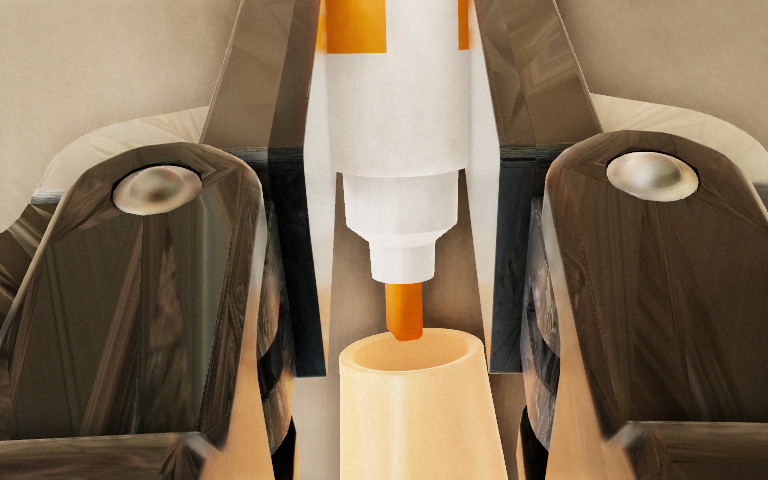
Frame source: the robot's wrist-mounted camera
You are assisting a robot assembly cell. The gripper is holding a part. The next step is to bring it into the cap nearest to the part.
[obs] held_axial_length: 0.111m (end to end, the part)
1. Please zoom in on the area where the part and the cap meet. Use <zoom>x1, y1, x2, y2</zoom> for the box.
<zoom>220, 90, 610, 480</zoom>
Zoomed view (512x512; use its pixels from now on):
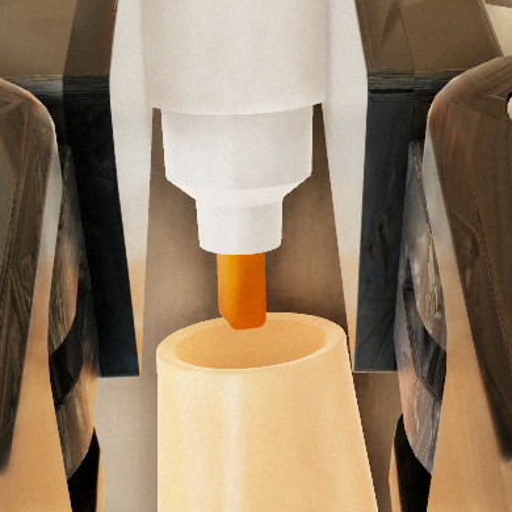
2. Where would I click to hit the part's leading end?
(242, 322)
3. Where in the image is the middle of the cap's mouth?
(250, 339)
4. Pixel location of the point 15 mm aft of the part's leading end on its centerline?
(237, 149)
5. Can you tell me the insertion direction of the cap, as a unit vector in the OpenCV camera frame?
[0.10, 0.98, 0.18]
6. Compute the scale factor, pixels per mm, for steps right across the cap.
12.1
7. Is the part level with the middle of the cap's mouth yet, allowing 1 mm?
Yes
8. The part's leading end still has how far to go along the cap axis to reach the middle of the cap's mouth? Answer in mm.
0.7 mm
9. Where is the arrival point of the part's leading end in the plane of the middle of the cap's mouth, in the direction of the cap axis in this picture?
(243, 329)
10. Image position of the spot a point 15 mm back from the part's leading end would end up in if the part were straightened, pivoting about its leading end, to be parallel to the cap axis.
(225, 148)
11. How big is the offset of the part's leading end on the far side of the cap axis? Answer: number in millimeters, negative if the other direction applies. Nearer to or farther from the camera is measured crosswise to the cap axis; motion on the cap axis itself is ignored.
3.0
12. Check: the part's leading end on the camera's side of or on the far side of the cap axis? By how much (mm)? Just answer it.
3.0 mm to the far side
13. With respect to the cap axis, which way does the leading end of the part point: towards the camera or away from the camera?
Away
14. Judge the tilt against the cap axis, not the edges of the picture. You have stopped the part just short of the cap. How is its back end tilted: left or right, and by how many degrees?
Right, 4°
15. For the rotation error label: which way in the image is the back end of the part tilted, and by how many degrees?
Right, 4°
